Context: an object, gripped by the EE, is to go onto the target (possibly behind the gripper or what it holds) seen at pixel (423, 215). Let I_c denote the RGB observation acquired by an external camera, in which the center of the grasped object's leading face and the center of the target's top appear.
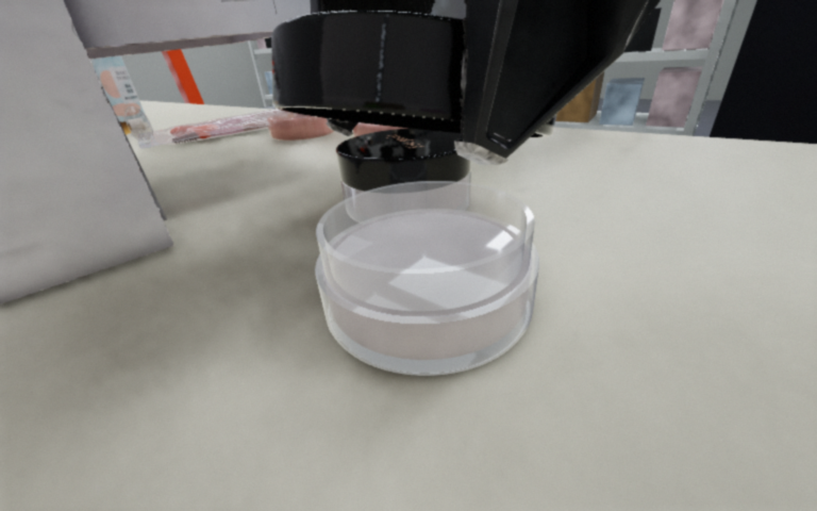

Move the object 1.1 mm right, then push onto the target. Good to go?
No. Tilt the object's top 9° left and 12° toward the camera, pivoting on its bottom. Then make that move, and push it straight on.
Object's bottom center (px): [413, 124]
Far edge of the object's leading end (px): [410, 128]
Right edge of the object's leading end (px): [543, 138]
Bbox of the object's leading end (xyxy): [273, 106, 552, 138]
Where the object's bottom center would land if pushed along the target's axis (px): [418, 216]
